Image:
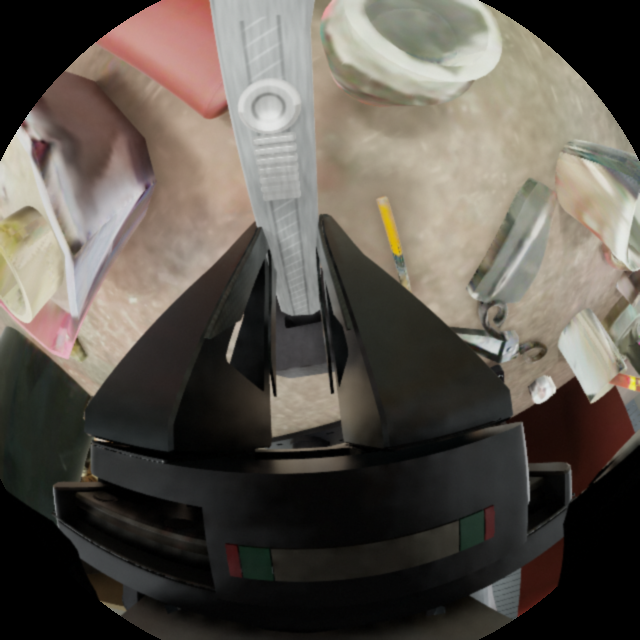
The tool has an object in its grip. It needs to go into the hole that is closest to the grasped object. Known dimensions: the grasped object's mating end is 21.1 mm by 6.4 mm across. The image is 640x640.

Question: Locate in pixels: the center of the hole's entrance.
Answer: (303, 318)
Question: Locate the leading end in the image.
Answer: (301, 310)
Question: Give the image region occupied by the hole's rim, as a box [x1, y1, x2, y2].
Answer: [284, 307, 324, 328]
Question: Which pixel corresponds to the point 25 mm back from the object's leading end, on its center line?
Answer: (297, 281)
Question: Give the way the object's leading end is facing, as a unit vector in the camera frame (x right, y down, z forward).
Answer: [0.02, 0.49, 0.87]
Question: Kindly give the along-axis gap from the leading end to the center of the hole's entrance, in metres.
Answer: 0.0033 m
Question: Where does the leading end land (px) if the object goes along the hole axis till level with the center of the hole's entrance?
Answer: (303, 312)
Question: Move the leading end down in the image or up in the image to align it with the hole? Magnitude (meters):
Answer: Down, 0.0031 m
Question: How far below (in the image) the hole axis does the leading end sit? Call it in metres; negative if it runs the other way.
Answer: -0.0031
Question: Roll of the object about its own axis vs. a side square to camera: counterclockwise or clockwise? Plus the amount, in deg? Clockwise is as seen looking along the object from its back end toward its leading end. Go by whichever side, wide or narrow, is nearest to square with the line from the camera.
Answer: Clockwise, 6°
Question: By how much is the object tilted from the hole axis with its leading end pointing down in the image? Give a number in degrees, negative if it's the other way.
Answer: 11
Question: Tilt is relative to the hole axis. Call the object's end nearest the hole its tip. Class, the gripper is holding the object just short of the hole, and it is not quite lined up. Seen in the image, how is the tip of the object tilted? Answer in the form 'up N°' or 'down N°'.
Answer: down 11°
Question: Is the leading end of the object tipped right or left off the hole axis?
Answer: Left
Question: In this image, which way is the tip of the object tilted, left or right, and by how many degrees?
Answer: Left, 13 degrees
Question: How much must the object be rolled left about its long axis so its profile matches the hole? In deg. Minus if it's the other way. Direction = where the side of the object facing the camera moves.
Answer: -3
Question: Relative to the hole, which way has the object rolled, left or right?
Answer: Left
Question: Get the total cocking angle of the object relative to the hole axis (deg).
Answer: 17°
